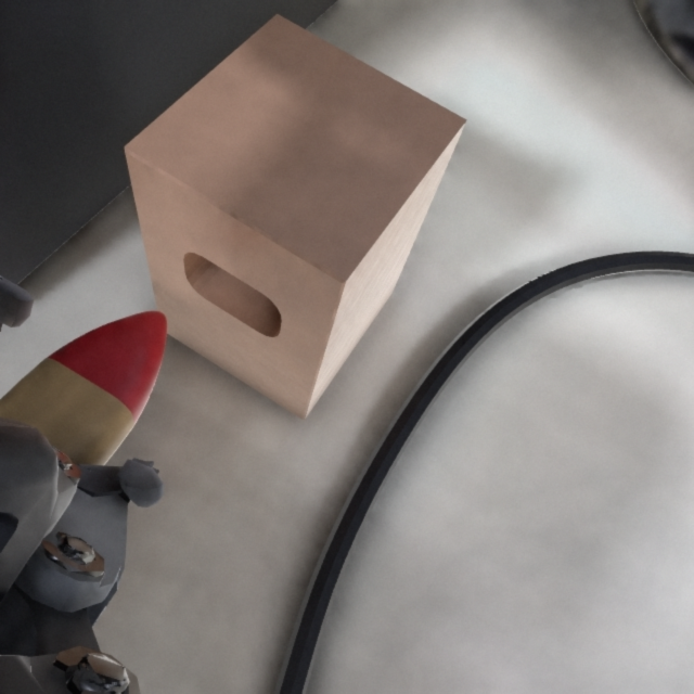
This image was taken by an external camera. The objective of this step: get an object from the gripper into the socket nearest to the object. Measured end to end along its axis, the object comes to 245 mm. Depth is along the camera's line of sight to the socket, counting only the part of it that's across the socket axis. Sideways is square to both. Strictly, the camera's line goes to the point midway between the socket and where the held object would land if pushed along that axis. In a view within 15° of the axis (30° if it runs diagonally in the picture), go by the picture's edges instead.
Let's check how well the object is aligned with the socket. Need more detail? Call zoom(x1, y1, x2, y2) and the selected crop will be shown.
zoom(60, 150, 400, 490)
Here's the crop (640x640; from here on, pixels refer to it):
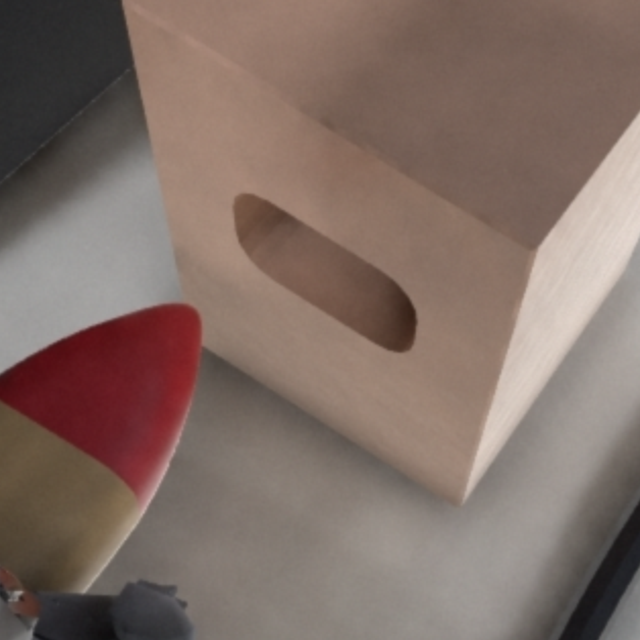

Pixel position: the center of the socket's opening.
[324, 275]

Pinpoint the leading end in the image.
[191, 311]

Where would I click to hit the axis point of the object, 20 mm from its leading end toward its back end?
[85, 426]

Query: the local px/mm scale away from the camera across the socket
3.1

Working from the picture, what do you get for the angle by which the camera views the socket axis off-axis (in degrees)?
65

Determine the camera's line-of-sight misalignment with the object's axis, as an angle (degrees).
65

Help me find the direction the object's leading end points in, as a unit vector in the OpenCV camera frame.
[0.47, -0.70, 0.54]

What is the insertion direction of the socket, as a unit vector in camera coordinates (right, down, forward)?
[0.51, -0.73, 0.46]

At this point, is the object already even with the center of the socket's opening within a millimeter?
no

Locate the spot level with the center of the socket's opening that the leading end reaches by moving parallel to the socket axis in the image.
[268, 226]

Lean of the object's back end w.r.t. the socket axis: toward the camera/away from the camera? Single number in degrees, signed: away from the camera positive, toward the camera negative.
-5

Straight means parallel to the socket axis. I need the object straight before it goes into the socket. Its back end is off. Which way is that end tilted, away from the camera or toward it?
Toward the camera.

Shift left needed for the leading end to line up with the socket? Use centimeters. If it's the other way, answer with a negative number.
-1.0
